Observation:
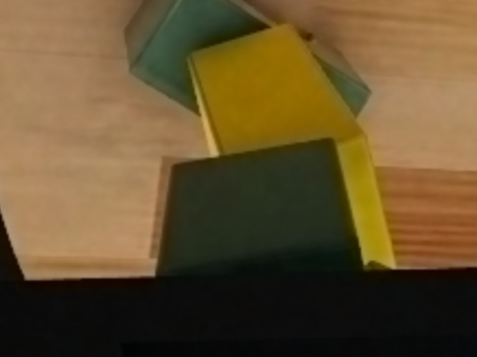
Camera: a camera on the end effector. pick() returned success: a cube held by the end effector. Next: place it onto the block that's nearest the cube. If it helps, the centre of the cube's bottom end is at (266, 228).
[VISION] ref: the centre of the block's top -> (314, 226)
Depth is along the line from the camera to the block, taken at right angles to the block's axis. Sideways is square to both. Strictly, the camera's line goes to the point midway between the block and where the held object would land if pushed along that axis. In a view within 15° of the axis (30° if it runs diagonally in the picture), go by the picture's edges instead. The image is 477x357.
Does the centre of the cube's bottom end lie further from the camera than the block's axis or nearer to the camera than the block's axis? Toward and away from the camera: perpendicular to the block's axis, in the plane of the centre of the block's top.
nearer
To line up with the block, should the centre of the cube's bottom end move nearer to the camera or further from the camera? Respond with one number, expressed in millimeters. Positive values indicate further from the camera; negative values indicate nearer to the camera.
14
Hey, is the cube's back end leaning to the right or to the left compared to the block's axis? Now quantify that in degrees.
9.6 degrees left
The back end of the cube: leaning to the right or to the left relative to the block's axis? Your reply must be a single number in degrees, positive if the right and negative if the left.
-9.6
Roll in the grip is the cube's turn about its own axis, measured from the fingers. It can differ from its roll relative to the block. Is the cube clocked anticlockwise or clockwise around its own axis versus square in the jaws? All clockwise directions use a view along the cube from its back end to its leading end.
anticlockwise
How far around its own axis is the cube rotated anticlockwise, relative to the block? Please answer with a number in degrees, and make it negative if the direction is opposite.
-2.8
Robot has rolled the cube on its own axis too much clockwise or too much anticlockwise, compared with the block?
clockwise
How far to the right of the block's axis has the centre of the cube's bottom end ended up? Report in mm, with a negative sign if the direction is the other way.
-8
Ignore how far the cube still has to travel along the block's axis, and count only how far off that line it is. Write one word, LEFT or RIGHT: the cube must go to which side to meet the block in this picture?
RIGHT
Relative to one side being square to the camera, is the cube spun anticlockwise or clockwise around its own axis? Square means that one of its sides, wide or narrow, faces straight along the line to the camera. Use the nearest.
anticlockwise
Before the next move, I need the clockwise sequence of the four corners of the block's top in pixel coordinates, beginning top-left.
(226, 179), (367, 133), (399, 271), (260, 320)
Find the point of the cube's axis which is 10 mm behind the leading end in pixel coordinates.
(269, 266)
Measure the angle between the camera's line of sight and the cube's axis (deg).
32.0
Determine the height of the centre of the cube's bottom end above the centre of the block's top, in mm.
14
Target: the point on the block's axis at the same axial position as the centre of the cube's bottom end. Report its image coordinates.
(336, 275)
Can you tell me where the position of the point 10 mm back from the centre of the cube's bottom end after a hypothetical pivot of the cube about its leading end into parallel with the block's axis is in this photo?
(280, 266)
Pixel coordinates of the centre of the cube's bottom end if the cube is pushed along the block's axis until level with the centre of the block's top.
(250, 182)
